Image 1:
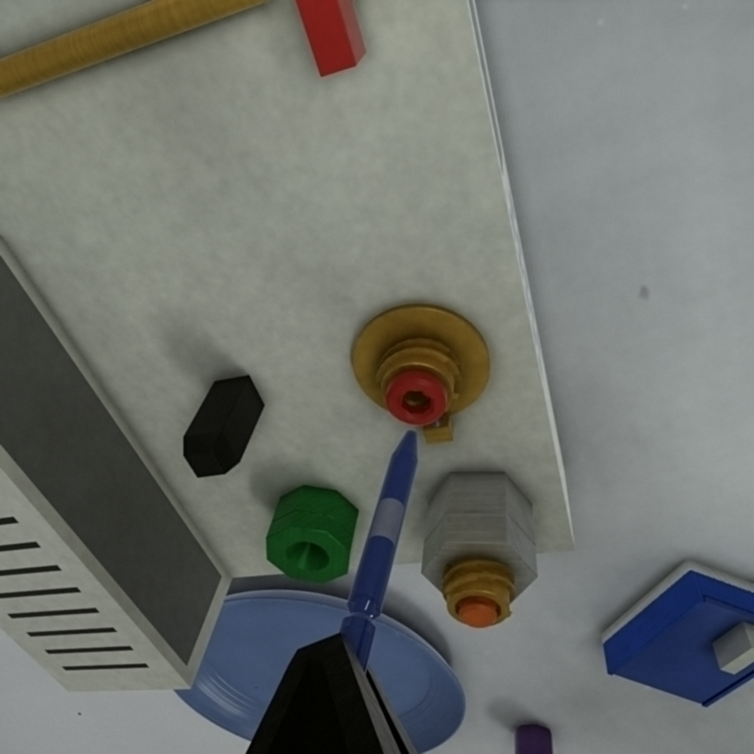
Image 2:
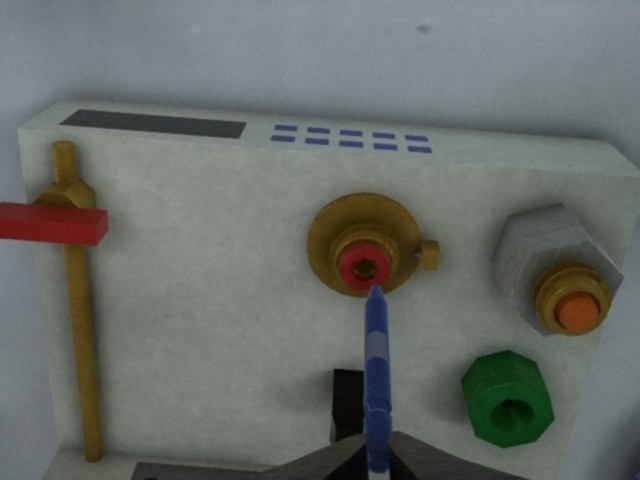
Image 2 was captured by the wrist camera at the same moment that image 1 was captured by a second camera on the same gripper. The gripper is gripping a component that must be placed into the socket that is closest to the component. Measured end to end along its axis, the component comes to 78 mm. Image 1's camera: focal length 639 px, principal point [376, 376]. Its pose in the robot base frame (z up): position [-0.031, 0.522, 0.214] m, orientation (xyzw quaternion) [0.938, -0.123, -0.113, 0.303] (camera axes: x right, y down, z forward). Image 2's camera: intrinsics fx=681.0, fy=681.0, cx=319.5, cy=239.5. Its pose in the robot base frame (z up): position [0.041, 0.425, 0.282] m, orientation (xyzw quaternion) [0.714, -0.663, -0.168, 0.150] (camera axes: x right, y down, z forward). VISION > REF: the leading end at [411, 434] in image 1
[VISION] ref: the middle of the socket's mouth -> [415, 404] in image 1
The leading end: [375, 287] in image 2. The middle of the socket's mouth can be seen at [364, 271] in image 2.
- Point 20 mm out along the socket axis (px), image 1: [408, 451]
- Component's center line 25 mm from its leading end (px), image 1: [394, 498]
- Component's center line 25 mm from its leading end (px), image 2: [376, 333]
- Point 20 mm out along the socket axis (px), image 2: [365, 300]
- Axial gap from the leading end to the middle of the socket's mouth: 8 mm
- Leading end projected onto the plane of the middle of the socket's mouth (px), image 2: [375, 276]
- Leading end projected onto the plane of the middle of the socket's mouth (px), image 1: [414, 415]
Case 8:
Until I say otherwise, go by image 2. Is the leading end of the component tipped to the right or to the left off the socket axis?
Right
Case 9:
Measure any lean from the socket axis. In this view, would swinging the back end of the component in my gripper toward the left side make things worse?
Yes
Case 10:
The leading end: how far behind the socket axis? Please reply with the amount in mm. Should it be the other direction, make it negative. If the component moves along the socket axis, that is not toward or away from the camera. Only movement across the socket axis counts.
+2
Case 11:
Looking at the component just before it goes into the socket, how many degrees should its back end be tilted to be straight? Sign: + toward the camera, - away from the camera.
+5°
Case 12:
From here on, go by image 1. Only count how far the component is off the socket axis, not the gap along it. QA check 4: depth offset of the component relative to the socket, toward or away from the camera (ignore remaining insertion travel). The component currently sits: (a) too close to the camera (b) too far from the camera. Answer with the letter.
b
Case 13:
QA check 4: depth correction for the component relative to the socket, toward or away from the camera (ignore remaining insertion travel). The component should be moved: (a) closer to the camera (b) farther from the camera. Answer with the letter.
a
